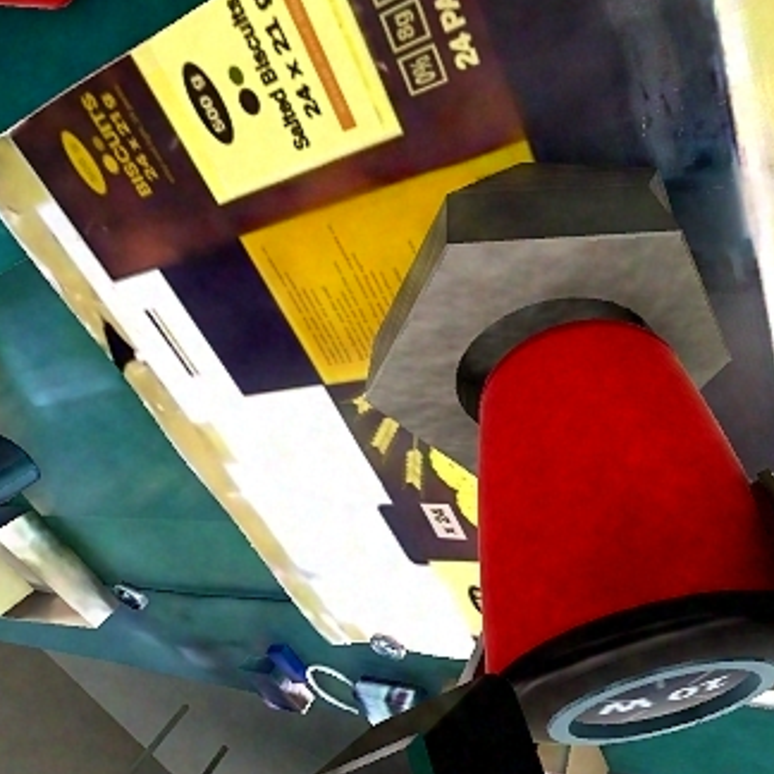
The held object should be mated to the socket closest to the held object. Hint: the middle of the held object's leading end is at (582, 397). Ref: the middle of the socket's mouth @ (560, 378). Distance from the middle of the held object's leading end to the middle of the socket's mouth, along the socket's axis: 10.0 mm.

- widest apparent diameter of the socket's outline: 208 px
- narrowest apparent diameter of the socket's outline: 138 px
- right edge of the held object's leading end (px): (679, 371)
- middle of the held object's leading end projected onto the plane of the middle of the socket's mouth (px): (576, 376)
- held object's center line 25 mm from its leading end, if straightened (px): (599, 456)
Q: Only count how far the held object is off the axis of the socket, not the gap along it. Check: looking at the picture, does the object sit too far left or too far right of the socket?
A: Too far right
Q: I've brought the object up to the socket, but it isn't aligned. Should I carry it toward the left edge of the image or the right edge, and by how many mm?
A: The left edge, 6.1 mm
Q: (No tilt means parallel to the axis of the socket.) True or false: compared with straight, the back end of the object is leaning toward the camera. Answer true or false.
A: true
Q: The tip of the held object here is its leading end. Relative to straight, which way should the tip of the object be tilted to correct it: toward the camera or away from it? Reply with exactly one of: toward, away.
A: toward
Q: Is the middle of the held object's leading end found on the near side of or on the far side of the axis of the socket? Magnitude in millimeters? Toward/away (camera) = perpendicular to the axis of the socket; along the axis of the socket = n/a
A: 1.2 mm to the far side
